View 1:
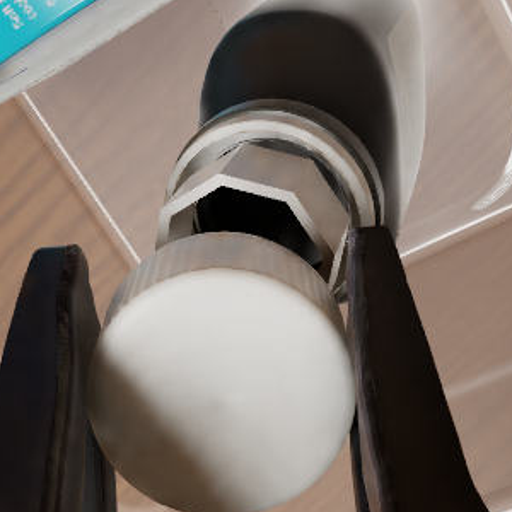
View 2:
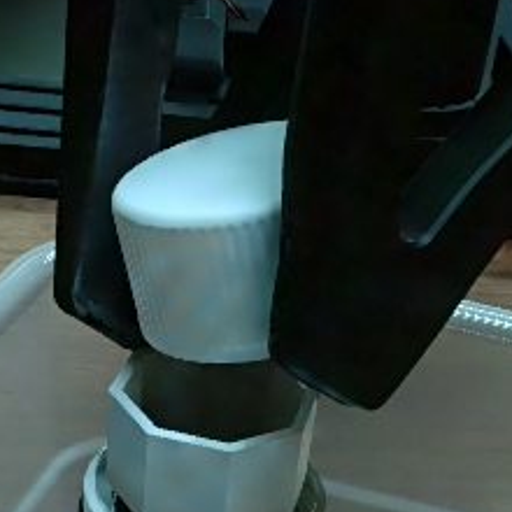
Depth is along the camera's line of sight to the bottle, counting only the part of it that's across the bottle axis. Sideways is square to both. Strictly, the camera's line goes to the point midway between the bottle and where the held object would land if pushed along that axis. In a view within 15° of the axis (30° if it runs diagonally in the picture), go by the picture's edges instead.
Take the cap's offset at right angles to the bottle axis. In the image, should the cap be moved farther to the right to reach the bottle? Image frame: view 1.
No

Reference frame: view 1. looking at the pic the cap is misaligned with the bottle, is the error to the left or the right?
to the right

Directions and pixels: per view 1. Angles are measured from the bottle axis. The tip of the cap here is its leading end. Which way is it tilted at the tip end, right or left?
left

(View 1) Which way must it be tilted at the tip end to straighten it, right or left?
right

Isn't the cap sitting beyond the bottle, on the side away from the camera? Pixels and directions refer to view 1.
Yes

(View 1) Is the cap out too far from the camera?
Yes

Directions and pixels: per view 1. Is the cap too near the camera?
No

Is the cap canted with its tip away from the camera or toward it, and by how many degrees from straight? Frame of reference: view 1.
Tip away from the camera, 15°

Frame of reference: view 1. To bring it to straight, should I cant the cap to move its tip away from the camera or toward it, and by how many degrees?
Tip toward the camera, 15°

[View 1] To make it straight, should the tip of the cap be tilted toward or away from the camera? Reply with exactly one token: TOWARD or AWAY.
TOWARD
